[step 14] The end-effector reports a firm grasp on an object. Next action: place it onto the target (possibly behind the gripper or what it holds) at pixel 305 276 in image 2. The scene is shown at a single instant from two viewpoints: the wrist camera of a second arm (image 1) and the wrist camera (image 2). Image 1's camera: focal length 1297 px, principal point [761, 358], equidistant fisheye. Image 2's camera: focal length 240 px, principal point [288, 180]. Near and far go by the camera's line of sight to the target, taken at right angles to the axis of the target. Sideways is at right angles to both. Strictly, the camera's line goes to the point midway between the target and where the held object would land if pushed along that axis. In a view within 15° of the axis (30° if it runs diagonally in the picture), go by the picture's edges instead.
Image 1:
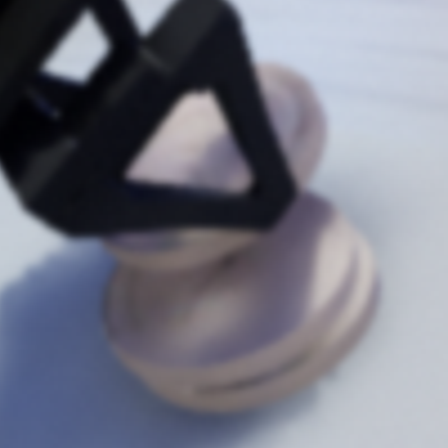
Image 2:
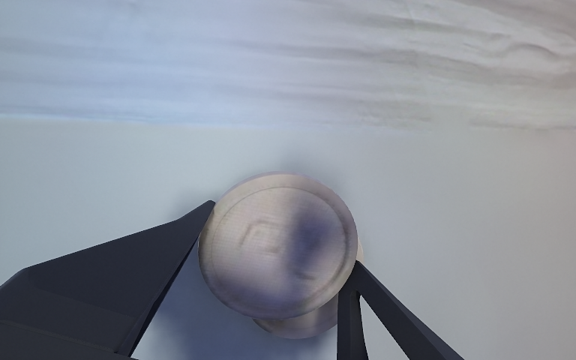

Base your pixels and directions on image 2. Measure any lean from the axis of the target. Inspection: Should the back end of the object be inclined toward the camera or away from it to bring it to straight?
The back end should be inclined 6° toward the camera.
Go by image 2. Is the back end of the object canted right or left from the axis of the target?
Left
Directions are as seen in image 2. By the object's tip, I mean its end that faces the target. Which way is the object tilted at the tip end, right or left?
Right
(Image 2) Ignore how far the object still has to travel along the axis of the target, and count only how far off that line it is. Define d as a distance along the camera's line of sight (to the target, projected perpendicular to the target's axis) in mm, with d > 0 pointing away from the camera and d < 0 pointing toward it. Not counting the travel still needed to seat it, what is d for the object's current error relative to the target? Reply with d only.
-30.7
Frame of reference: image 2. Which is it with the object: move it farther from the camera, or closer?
Move it farther from the camera, 30.7 mm.
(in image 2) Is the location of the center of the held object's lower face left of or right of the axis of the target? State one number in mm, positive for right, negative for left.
-3.8
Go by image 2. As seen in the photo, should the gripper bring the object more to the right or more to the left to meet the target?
It should bring it more to the right.
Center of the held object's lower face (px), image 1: [210, 170]
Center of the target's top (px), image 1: [223, 269]
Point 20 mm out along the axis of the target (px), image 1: [203, 216]
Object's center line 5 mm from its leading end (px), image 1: [203, 159]
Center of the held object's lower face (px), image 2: [279, 244]
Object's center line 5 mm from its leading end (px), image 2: [280, 249]
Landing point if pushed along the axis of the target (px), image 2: [275, 236]
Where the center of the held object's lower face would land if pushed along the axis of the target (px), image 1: [223, 205]
